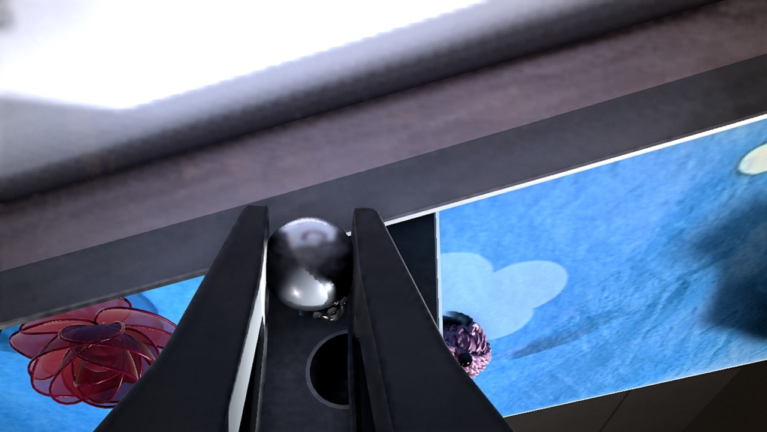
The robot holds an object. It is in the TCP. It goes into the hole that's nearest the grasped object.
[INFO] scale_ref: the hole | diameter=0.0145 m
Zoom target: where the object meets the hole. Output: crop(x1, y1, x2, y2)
crop(240, 172, 500, 432)
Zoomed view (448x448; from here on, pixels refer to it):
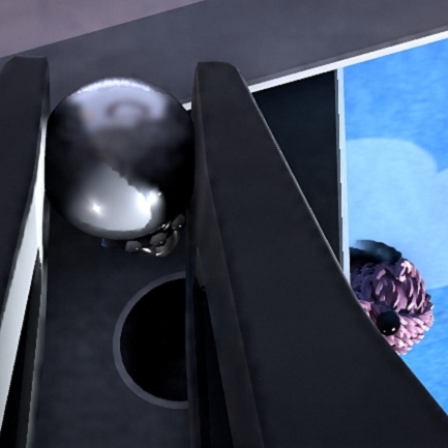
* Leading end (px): (158, 254)
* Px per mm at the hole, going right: 9.3
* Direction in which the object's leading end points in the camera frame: [0.14, 0.60, 0.78]
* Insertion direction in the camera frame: [0.12, 0.60, 0.79]
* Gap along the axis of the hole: 22.8 mm
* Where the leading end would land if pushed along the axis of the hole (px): (195, 358)
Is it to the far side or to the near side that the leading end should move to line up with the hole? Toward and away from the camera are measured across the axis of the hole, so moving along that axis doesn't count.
Far side
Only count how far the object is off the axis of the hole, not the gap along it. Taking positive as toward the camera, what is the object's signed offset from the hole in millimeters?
+2.7 mm
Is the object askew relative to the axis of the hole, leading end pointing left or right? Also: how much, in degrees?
1° right
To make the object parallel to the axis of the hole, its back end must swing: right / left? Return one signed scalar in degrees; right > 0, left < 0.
+1
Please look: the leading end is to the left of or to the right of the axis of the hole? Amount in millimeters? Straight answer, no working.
0.2 mm right
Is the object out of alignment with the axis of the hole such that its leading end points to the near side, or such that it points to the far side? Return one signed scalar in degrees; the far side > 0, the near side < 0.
-1
